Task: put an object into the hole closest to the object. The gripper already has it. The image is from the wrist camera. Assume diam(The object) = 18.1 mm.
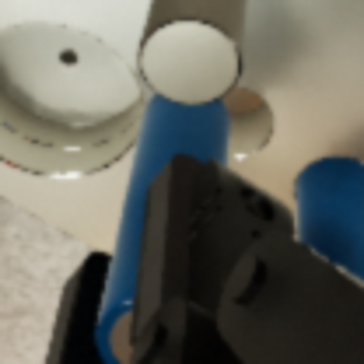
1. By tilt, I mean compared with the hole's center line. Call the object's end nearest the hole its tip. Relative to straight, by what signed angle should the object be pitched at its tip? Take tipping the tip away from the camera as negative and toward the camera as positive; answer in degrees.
+6°

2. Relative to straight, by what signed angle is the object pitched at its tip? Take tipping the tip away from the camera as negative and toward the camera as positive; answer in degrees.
-6°

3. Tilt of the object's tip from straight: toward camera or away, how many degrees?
Away, 6°

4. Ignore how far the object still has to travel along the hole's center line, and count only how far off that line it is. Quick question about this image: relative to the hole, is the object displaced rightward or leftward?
It's displaced leftward.

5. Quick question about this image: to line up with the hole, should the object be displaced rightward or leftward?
It should be displaced rightward.

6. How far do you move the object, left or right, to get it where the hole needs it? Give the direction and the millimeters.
9.0 mm right

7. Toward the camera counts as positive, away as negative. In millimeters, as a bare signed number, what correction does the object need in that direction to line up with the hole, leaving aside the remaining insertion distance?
-1.8

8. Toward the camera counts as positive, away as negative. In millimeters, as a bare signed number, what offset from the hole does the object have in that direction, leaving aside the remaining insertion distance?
1.8
